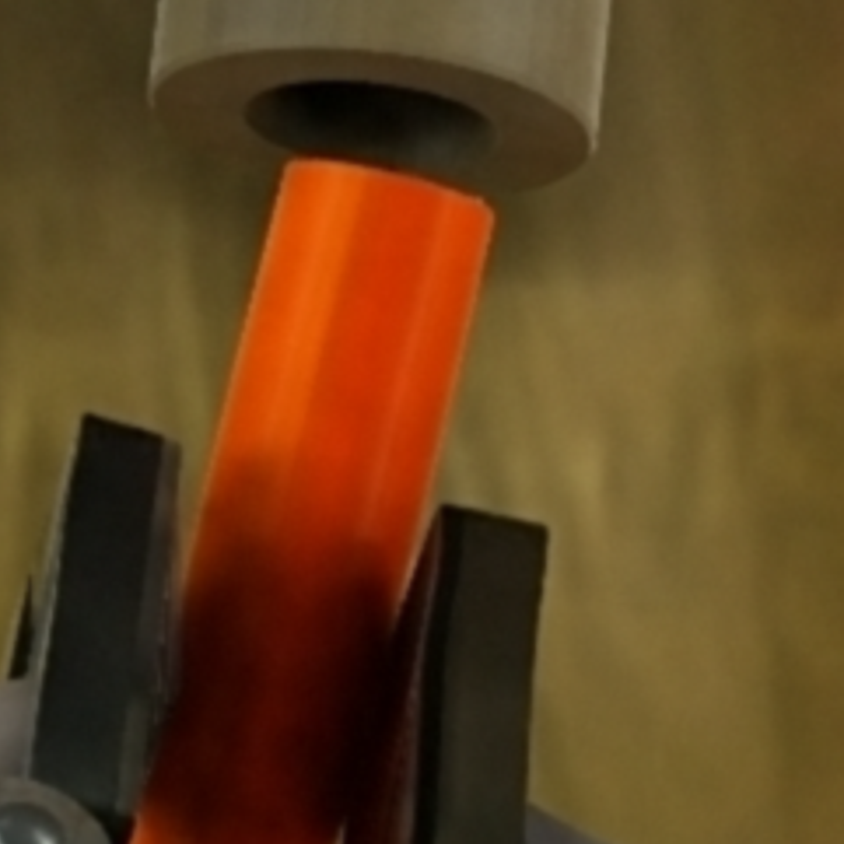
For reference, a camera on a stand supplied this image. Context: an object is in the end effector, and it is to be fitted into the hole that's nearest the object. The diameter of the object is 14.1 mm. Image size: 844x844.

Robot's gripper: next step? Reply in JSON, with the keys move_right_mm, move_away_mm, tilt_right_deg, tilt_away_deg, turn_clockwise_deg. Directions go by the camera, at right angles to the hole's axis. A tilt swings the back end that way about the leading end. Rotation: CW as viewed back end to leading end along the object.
{"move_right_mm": -1.7, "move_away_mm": 3.1, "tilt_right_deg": 7, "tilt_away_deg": -10, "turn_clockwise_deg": 0}
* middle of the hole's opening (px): (371, 126)
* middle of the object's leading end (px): (391, 187)
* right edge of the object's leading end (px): (495, 212)
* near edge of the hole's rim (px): (376, 82)
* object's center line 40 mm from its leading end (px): (244, 785)
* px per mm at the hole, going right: 15.1
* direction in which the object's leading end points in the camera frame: [0.23, -0.96, 0.16]
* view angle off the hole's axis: 71°
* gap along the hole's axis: 5 mm
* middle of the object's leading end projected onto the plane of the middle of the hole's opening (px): (399, 113)
